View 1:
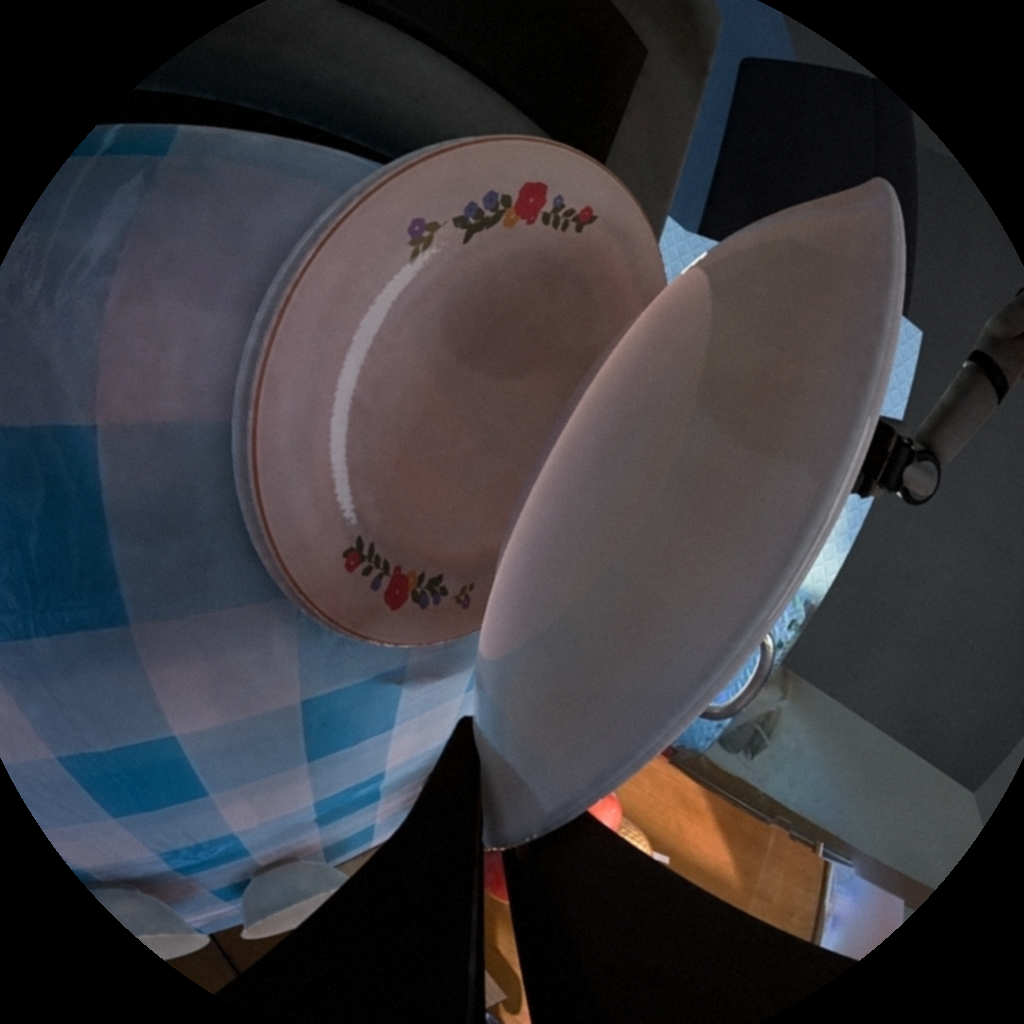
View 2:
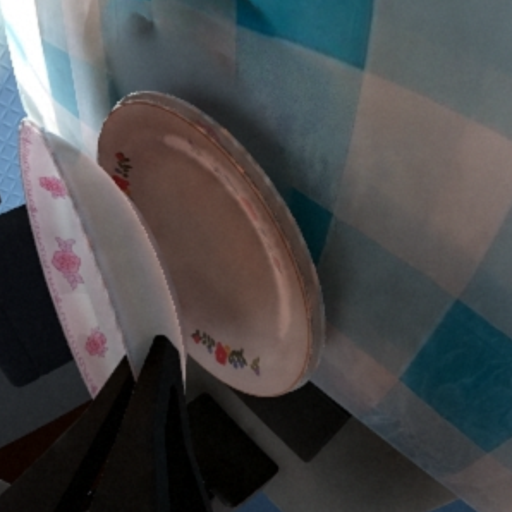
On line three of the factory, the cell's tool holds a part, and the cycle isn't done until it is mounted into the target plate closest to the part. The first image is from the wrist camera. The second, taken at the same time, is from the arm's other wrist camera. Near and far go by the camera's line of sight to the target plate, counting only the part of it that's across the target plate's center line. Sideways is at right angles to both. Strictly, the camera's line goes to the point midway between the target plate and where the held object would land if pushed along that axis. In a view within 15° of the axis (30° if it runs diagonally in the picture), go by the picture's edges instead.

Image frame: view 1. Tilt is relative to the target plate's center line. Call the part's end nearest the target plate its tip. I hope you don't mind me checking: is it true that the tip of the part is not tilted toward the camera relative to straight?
No

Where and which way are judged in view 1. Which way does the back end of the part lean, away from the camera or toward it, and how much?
Away from the camera, 9 degrees.
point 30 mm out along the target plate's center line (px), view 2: [134, 286]
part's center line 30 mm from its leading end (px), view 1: [705, 525]

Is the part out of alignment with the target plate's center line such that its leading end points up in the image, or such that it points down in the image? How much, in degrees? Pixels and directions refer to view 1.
up, 4°

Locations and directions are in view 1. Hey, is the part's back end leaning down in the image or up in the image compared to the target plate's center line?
down
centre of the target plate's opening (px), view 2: [182, 258]
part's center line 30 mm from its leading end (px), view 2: [78, 303]
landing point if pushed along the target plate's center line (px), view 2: [180, 257]
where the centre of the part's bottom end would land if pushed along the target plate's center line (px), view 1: [541, 433]
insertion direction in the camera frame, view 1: [-0.70, -0.46, 0.55]
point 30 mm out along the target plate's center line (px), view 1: [617, 473]
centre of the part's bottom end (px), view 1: [614, 469]
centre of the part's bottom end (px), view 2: [135, 283]
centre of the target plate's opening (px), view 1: [538, 434]

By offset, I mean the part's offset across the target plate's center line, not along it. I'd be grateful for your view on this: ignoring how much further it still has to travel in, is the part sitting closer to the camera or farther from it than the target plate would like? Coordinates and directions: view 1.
farther

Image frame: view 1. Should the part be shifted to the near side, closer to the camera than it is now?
Yes

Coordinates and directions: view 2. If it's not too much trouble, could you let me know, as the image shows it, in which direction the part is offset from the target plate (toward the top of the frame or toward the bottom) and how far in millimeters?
Toward the top of the frame, 1.0 mm

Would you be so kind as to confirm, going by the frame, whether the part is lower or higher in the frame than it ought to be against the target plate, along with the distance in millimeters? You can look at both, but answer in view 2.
Higher, 1.0 mm

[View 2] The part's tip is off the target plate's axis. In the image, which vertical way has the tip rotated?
Down

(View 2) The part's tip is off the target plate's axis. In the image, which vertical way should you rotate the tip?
Up
